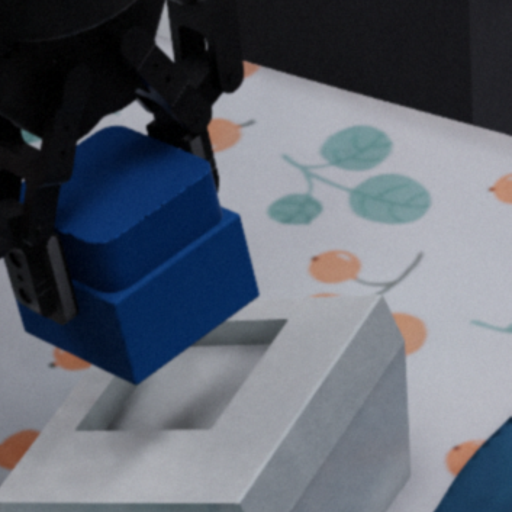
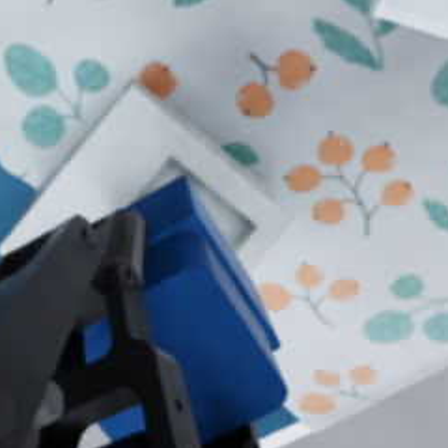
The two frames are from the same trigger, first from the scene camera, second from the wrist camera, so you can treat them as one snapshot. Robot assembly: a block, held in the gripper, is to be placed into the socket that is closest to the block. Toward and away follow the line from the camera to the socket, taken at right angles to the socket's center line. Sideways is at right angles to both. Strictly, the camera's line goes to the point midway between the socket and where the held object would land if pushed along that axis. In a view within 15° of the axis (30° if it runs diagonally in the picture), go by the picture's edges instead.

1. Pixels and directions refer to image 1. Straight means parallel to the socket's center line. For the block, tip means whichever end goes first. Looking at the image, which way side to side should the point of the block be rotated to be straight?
Right
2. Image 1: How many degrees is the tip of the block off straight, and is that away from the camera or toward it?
6.3°, away from the camera
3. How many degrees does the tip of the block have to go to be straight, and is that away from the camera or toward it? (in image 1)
6.3°, toward the camera
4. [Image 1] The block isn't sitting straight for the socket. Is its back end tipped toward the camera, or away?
Toward
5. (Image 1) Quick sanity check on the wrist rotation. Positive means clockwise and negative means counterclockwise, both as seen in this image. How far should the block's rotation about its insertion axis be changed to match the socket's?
-18.0°
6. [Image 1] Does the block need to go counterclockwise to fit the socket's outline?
Yes
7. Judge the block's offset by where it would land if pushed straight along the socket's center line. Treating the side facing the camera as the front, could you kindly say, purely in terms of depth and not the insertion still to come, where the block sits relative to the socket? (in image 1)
In front of it
